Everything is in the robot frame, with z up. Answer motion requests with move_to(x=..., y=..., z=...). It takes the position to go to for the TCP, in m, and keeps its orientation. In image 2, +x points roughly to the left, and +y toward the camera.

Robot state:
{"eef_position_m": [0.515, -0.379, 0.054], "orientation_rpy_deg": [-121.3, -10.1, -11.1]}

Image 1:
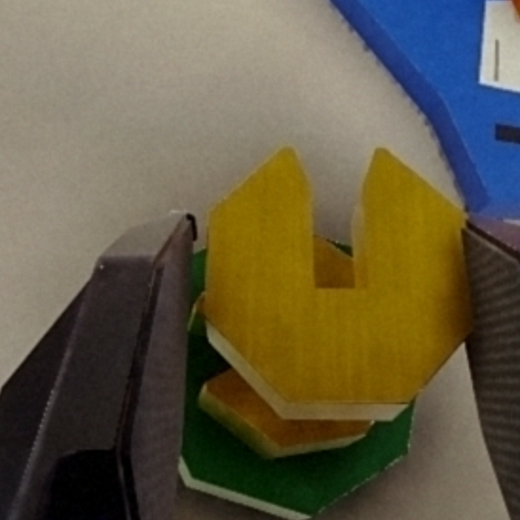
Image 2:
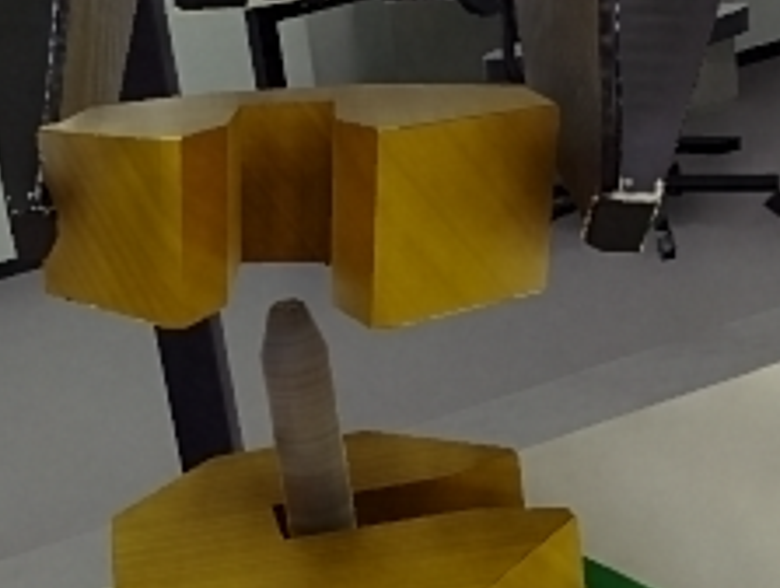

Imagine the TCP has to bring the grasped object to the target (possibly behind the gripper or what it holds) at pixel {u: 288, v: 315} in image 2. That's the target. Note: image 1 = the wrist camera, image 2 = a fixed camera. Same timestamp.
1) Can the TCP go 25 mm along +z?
move_to(x=0.515, y=-0.379, z=0.079)
